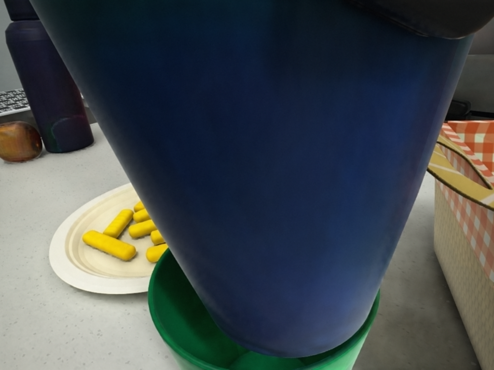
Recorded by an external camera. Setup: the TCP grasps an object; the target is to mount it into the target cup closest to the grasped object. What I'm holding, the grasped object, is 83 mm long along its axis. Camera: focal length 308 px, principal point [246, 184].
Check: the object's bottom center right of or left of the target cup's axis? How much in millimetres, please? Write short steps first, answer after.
Bottom at [286, 281], target cup at [260, 266]
Gap along the axis ≈ 3.6 mm
Pushed straight in, it lands at [286, 289]
Its miss has a component of 24.6 px right
Scale that way ≈ 2.95 px/mm
Offset = 24.6 / 2.95 = 8.3 mm
=> 8.3 mm right
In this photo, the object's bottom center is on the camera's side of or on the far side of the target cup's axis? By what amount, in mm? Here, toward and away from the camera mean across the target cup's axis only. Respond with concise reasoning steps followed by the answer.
Bottom at [286, 281], target cup at [260, 266]
Gap along the axis ≈ 3.6 mm
Pushed straight in, it lands at [286, 289]
Its miss has a component of 23.1 px towards the camera
Scale that way ≈ 2.14 px/mm
Offset = 23.1 / 2.14 = 10.8 mm
=> 10.8 mm to the camera's side
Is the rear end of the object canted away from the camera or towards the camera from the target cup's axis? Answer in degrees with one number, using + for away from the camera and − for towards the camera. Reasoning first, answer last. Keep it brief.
Bottom at [286, 281]
50 mm back along its center line: [271, 131]
If it were straight, that would be at [285, 129]
The difference has a component of 1.0 px towards the camera
At about 1.25 px/mm, that's 1.0 / 1.25 = 0.8 mm
Its rear end leans asin(0.8 / 50) = 1° that way, so its bottom points away from the camera
=> -1
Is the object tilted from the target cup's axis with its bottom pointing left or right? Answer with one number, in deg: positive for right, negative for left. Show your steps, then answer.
Bottom at [286, 281]
50 mm back along its center line: [271, 131]
If it were straight, that would be at [285, 129]
The difference has a component of 13.9 px left
At about 4.13 px/mm, that's 13.9 / 4.13 = 3.4 mm
Its rear end leans asin(3.4 / 50) = 4° that way, so its bottom points right
=> 4
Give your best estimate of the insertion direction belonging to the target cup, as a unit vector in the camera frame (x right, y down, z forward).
[0.06, 0.89, 0.46]
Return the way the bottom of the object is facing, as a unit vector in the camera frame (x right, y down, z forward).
[0.13, 0.87, 0.47]
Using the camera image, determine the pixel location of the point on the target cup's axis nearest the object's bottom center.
[260, 258]
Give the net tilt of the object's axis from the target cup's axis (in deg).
4
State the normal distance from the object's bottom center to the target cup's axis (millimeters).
13.7
